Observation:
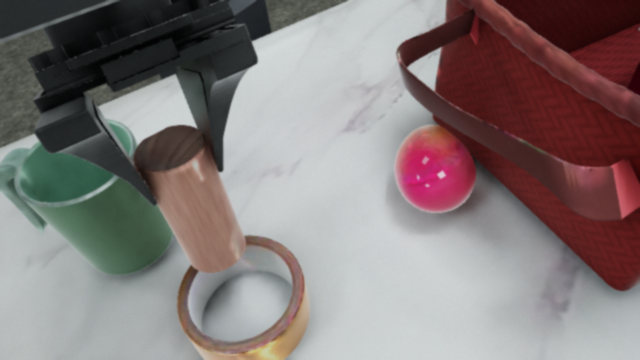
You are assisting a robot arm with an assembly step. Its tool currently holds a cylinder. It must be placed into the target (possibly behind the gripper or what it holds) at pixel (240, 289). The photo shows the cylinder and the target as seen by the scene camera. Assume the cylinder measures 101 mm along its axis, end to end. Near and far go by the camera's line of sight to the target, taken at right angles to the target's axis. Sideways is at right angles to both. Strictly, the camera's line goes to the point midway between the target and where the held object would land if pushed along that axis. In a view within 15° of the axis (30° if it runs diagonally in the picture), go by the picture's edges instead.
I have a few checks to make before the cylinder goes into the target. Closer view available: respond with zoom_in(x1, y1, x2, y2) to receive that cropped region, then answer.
zoom_in(70, 70, 360, 360)
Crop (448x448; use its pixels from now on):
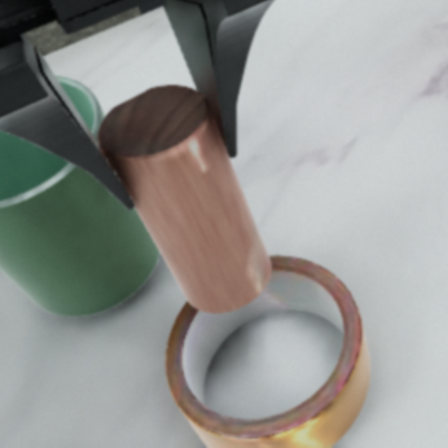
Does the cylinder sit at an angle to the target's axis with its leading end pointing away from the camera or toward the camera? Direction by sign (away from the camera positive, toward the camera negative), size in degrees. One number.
-4
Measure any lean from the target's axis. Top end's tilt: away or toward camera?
away
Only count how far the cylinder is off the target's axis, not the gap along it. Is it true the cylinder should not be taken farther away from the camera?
Yes
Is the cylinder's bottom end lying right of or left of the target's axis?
left
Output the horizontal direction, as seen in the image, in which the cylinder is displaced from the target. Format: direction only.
left
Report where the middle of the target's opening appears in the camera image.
x=262, y=339
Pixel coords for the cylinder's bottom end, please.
x=227, y=276
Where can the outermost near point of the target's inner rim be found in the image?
x=296, y=407
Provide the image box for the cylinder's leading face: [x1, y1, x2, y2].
[183, 241, 271, 314]
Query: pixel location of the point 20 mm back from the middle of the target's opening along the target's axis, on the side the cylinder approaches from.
x=252, y=317
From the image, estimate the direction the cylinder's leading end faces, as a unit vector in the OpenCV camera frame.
[0.12, 0.70, 0.70]
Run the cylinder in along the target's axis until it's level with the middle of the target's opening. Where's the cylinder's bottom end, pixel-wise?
x=235, y=293
